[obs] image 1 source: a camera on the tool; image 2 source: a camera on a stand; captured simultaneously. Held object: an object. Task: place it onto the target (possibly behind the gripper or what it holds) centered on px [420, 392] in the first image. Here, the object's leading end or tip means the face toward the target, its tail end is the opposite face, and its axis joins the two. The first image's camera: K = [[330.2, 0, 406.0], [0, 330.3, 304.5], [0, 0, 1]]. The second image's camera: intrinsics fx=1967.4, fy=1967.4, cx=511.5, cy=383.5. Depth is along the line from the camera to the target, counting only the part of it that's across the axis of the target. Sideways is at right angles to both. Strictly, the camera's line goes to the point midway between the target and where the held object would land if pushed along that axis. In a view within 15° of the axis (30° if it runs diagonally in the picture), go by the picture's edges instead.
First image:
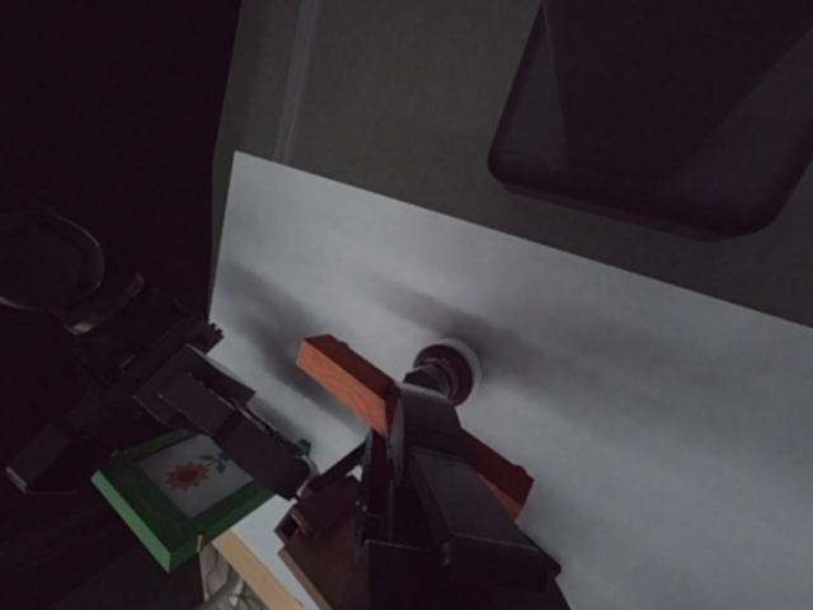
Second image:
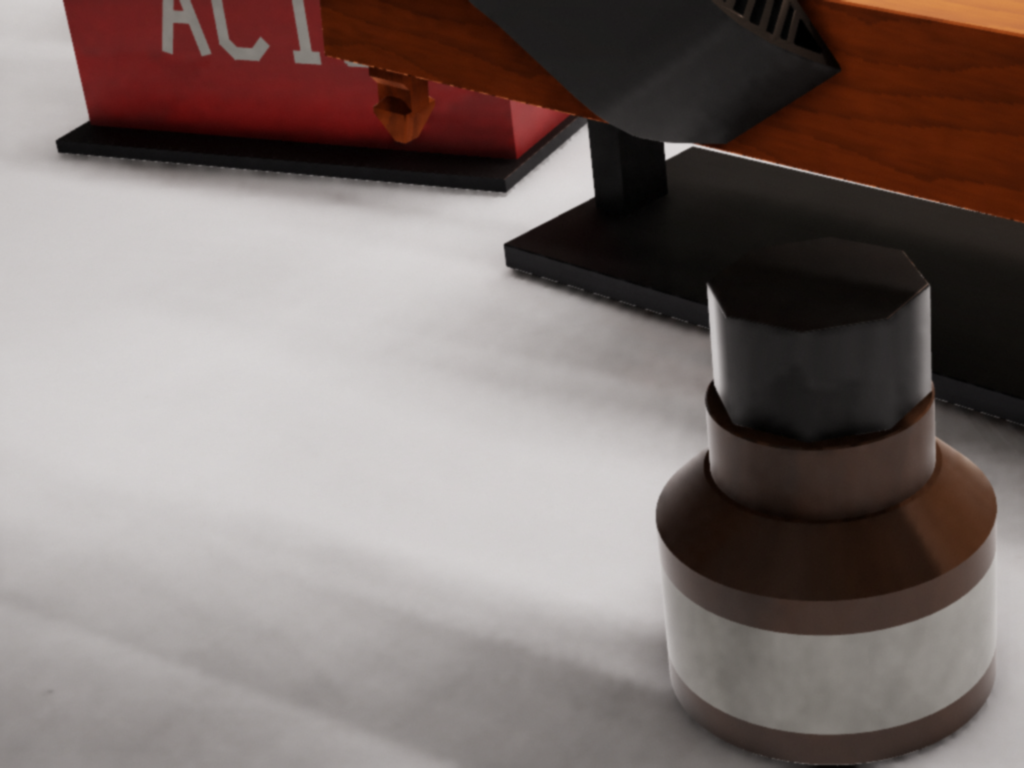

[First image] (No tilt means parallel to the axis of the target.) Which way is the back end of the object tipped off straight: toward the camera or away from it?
The back end is tipped away from the camera.

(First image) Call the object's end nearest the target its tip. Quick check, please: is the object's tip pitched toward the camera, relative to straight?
Yes

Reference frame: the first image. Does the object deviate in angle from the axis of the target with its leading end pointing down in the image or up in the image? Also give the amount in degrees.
Down, 4 degrees

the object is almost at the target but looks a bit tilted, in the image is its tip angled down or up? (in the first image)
its tip is angled down.

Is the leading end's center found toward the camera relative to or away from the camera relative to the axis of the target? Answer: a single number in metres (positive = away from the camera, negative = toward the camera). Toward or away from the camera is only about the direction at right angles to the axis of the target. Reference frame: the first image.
-0.0021

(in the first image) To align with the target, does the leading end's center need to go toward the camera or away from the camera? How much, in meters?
Away, 0.0021 m
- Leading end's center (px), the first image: (421, 398)
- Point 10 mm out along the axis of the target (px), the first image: (413, 397)
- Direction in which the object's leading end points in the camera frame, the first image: [0.54, -0.07, 0.84]
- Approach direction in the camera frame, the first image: [0.47, -0.09, 0.88]
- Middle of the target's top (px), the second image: (815, 281)
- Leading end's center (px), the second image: (786, 239)
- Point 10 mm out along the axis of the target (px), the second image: (812, 218)
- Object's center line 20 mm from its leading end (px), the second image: (790, 110)
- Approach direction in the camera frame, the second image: [0.11, 0.88, 0.46]
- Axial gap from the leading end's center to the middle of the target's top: 0.0061 m
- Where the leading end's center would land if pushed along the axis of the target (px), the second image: (788, 277)
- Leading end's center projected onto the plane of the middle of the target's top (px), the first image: (425, 395)

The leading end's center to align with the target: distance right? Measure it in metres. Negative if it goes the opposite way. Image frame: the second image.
0.0040
